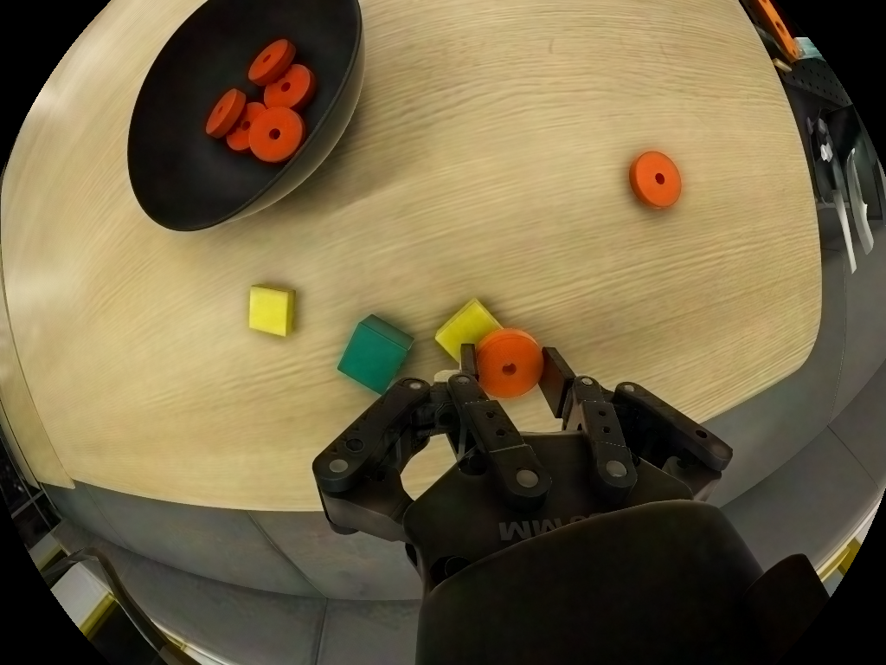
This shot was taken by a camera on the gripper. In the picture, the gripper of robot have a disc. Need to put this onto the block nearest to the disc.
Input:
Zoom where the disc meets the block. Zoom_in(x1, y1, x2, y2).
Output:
zoom_in(380, 220, 590, 430)
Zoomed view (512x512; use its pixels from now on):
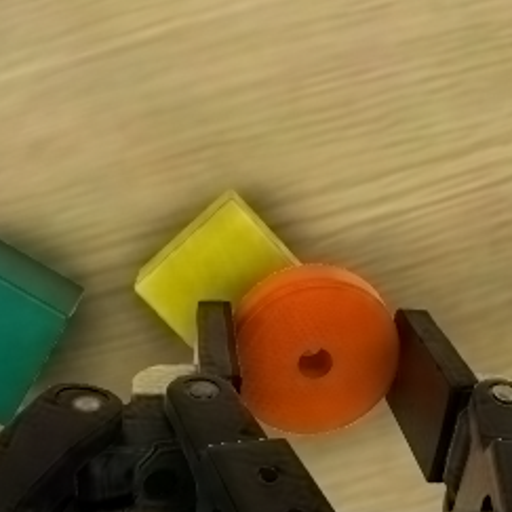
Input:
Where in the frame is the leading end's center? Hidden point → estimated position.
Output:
(308, 340)
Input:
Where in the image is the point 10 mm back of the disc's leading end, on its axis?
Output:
(316, 362)
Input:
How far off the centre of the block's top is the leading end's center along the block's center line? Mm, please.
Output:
11.6 mm
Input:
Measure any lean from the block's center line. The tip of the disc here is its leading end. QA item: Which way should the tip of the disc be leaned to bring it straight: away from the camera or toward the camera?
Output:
The tip should be leaned 8° away from the camera.
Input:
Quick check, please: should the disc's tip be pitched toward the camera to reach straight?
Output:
No
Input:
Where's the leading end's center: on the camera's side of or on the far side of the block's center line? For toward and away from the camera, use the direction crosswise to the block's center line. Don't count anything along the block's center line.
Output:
far side
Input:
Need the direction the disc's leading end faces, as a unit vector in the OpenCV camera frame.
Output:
[0.01, -0.37, 0.93]
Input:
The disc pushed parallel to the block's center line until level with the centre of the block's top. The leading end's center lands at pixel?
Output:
(302, 324)
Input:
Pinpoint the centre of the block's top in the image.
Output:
(226, 291)
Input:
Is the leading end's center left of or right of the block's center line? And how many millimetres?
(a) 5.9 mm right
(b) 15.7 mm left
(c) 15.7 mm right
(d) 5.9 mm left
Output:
c
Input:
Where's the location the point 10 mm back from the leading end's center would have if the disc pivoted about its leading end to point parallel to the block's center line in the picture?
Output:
(314, 356)
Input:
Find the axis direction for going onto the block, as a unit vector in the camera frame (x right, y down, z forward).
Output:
[0.07, -0.25, 0.96]
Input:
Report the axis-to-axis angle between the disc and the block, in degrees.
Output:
8 degrees
